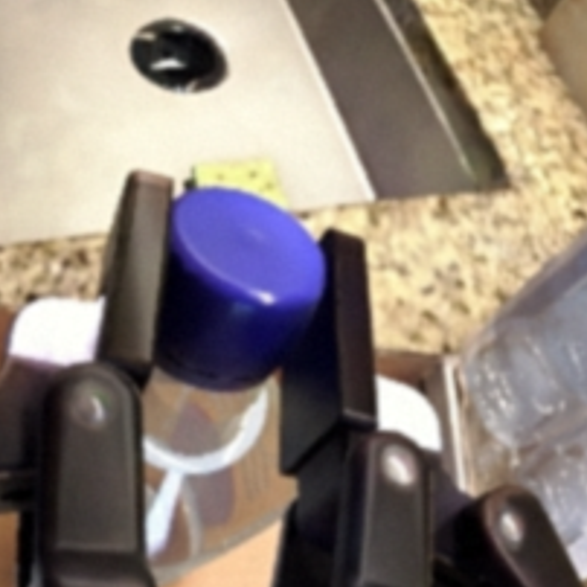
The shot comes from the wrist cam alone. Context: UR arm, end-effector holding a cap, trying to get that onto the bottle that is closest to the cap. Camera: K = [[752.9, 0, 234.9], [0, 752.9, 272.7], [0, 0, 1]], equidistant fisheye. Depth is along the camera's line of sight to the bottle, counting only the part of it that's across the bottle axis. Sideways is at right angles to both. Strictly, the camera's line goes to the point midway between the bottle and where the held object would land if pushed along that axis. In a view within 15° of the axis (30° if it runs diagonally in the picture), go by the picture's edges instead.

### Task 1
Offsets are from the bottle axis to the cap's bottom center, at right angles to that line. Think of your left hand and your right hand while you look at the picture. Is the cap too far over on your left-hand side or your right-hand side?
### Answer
It's too far over on the left-hand side.
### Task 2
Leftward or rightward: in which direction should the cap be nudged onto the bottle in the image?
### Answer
Rightward
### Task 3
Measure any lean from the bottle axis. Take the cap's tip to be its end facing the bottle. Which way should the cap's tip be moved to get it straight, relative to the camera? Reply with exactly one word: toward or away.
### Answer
away
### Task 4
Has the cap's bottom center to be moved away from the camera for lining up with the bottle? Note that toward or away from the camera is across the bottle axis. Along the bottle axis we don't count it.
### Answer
No
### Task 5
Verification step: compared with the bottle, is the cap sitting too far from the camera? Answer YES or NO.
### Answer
YES
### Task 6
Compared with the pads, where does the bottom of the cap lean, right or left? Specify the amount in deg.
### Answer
1.0 degrees left
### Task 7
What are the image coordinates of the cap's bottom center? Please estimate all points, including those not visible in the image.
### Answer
(203, 328)
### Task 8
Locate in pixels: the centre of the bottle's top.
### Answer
(207, 361)
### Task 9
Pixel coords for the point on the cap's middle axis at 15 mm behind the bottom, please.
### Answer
(234, 267)
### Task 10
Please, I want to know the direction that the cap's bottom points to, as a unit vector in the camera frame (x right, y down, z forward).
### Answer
[-0.37, 0.70, 0.61]
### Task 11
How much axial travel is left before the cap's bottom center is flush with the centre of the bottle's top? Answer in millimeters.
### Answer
8 mm
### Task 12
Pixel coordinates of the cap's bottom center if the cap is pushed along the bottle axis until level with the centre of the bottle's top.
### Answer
(194, 345)
